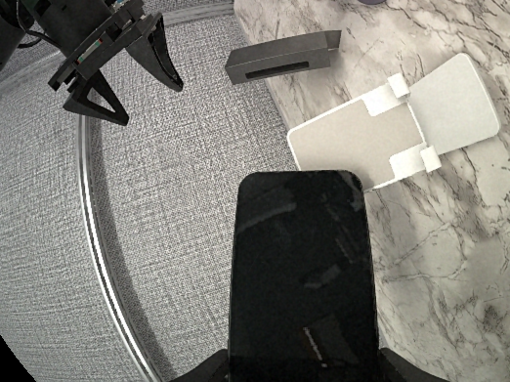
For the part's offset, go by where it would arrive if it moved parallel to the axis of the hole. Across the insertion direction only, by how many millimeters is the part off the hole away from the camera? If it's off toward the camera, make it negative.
-30.5 mm
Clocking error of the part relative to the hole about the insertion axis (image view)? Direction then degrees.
CW 11.0 deg
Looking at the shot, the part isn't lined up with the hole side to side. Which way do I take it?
Left
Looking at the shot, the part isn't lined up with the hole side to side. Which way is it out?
Right
